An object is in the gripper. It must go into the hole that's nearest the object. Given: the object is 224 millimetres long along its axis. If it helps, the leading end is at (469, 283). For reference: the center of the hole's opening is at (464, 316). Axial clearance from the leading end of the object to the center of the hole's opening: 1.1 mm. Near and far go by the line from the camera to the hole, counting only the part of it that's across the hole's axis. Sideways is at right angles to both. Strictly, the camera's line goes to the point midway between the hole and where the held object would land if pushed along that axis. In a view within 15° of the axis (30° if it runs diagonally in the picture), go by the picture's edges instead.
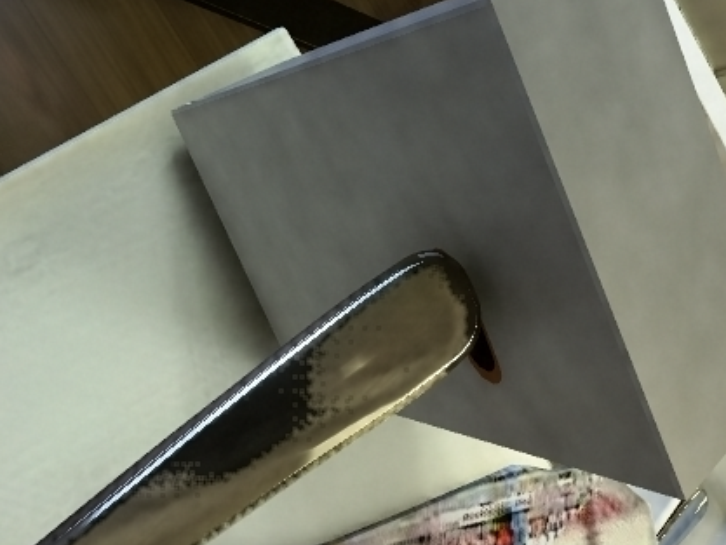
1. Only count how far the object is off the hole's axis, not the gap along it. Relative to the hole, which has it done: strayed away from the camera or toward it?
toward
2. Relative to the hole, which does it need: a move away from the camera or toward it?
away
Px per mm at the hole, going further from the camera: 3.1
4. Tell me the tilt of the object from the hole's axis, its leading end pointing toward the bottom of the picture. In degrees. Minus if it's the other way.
0
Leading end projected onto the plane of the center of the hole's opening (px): (474, 280)
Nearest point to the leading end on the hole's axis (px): (460, 320)
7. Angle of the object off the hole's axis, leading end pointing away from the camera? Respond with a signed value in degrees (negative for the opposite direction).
-5
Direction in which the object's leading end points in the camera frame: [0.75, -0.45, 0.49]
